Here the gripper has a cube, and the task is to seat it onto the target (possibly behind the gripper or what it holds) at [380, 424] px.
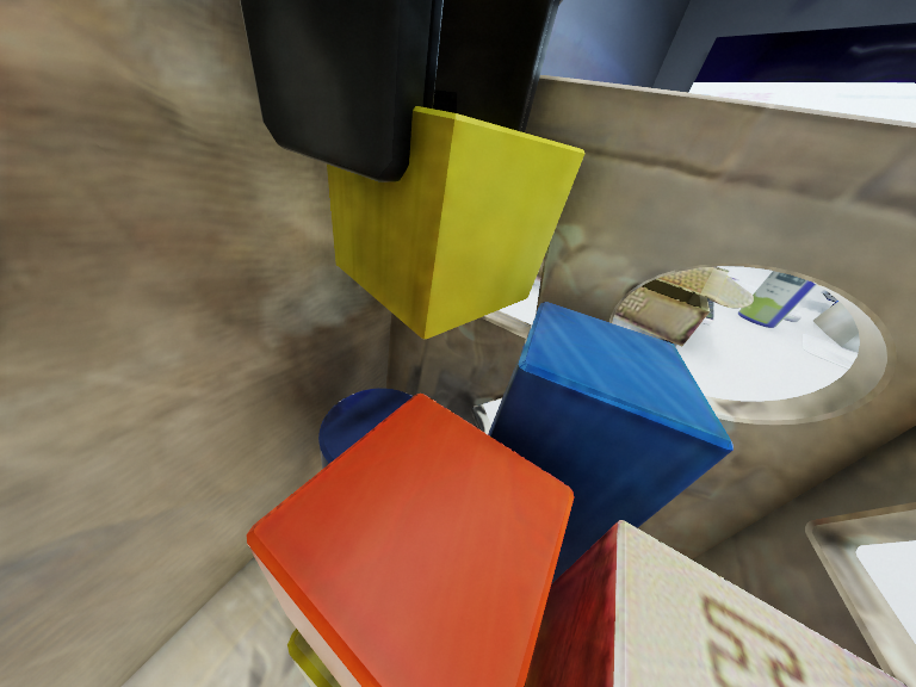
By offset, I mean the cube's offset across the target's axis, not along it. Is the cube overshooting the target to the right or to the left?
right
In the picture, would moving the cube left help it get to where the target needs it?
Yes
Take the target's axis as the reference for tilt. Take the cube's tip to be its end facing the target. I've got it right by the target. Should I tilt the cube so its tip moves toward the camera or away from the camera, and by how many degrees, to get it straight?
Tip toward the camera, 4.0°
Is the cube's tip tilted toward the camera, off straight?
No.
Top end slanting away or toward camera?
toward
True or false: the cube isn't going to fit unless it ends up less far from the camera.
True
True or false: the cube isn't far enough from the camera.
False
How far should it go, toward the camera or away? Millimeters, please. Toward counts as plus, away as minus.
+6.5 mm
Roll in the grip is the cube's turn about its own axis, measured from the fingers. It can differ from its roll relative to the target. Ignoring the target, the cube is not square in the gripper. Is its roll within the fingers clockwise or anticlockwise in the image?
Clockwise
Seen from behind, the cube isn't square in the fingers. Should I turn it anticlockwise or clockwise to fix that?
anticlockwise
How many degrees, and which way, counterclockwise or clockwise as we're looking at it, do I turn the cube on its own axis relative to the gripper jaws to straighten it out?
16.7 degrees counterclockwise
